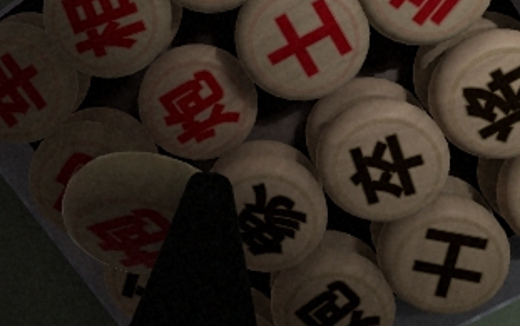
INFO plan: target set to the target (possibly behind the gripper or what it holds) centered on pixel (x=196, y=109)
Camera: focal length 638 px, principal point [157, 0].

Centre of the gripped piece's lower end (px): [151, 194]
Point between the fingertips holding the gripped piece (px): [209, 193]
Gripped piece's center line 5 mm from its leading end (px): [146, 222]
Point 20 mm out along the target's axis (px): [193, 148]
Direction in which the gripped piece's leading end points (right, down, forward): [0.17, -0.63, 0.76]
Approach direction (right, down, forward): [0.10, -0.21, 0.97]
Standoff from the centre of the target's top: 39.0 mm
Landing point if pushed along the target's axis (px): [170, 105]
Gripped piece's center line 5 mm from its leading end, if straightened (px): [148, 211]
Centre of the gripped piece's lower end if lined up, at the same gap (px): [188, 200]

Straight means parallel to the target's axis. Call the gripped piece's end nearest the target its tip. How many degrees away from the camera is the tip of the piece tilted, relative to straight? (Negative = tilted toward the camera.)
-28°

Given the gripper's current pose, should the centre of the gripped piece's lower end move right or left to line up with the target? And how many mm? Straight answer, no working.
5.9 mm right

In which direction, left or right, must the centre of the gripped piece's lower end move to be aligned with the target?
Right
